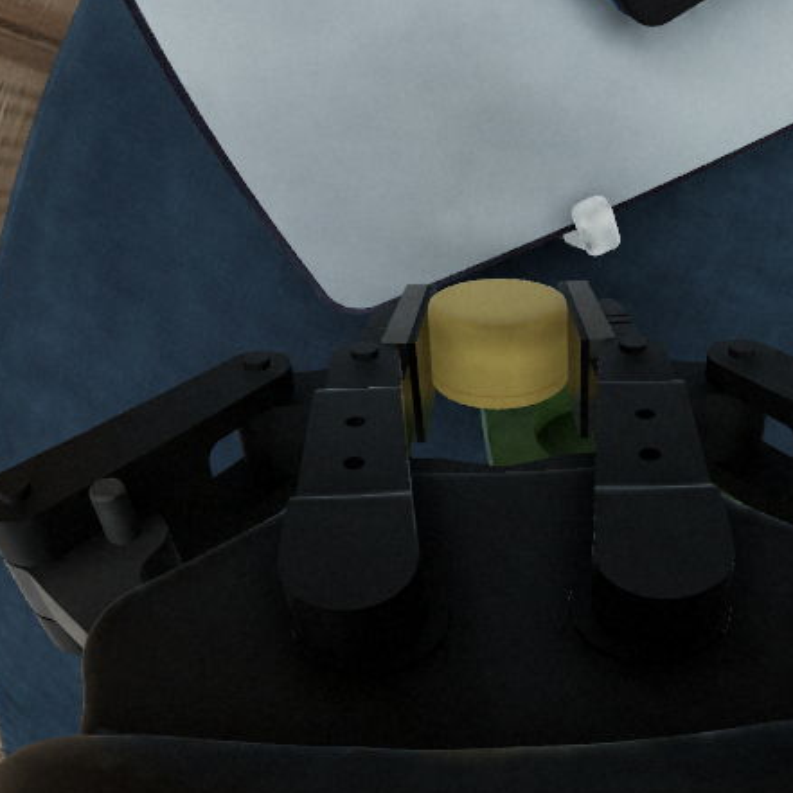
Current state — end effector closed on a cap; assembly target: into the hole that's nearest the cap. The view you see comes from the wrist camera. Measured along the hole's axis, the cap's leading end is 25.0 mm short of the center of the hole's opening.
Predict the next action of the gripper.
Tilt the cap's rear end 14° towards the camera, pivoting on its leading end. Move the cap 23.5 mm right and 9.3 mm away from the camera. Then slide it straight in.
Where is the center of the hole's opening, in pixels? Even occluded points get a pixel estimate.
[597, 422]
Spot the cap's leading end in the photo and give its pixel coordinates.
[500, 375]
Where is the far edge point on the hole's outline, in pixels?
[593, 380]
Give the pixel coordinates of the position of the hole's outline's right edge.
[660, 420]
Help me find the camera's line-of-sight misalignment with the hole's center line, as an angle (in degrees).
44°
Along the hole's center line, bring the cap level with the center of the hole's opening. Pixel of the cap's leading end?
[504, 447]
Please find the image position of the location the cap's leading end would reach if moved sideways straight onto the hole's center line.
[602, 350]
